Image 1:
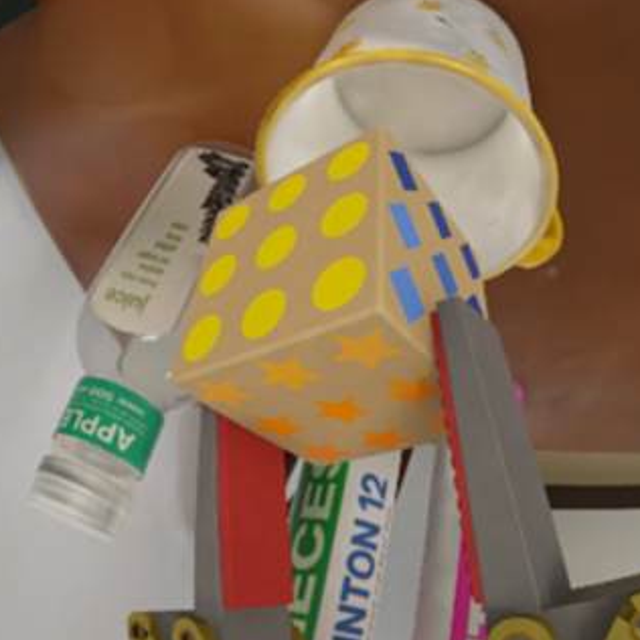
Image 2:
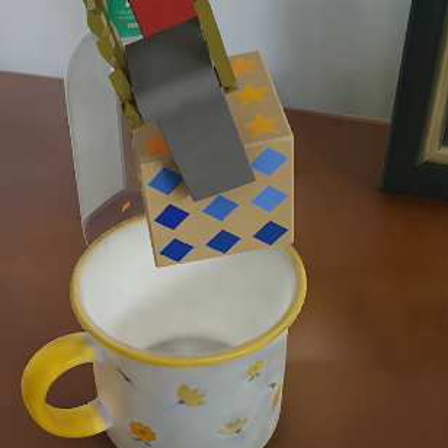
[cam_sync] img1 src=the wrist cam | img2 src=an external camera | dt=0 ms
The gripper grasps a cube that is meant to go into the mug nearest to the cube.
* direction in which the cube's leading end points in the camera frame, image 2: [0.19, 0.65, 0.74]
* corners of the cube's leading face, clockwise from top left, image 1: (216, 211), (382, 121), (479, 255), (329, 313)
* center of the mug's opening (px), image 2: (186, 276)
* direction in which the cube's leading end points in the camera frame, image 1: [0.02, -0.71, 0.70]
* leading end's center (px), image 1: (351, 234)
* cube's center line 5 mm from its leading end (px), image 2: (211, 202)
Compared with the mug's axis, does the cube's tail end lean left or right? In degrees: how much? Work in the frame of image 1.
right, 8.0°
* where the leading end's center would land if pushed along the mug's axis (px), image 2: (212, 264)
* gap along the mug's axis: 30.4 mm
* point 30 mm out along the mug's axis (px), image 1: (389, 256)
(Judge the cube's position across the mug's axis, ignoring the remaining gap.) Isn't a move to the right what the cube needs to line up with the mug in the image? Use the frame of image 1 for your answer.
Yes
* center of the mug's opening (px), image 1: (401, 192)
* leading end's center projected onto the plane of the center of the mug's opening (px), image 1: (368, 170)
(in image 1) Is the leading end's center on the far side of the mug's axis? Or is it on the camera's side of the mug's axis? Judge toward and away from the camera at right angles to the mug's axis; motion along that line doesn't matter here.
camera's side
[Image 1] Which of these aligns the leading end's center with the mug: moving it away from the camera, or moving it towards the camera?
away
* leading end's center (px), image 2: (212, 210)
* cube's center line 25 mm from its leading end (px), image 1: (347, 303)
